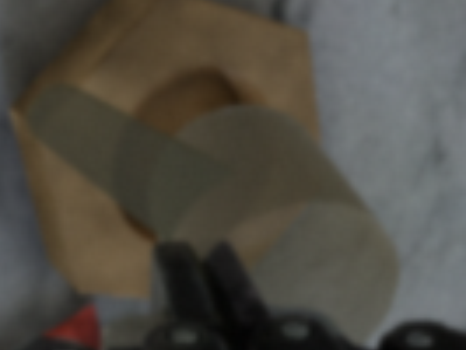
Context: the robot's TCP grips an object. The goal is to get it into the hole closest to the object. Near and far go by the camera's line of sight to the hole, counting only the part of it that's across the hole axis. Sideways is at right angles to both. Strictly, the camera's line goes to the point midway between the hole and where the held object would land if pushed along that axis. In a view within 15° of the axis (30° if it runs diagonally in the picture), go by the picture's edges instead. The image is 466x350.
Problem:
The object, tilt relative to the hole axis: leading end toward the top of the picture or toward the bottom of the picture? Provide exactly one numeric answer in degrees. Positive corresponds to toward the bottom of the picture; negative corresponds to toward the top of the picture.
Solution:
-17
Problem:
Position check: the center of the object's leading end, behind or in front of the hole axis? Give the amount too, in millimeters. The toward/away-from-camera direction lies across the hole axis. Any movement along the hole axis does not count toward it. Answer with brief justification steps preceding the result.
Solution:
Leading end at (235, 182), hole at (198, 160)
Gap along the axis ≈ 18.3 mm
Pushed straight in, it lands at (197, 160)
Its miss has a component of 0.8 px toward the viewer
Scale that way ≈ 3.07 px/mm
Offset = 0.8 / 3.07 = 0.3 mm
Answer: 0.3 mm in front
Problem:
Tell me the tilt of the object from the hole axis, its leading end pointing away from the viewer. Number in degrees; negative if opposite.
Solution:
10
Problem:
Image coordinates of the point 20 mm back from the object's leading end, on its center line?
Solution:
(257, 226)
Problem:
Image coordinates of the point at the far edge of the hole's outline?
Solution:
(260, 196)
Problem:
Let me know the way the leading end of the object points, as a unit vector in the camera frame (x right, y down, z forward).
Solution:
[-0.05, -0.42, 0.90]
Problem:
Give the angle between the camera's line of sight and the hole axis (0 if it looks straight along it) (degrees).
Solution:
36
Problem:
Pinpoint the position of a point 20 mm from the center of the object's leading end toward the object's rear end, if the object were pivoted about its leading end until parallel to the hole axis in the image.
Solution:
(282, 210)
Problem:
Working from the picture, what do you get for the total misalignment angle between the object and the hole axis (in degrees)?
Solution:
20
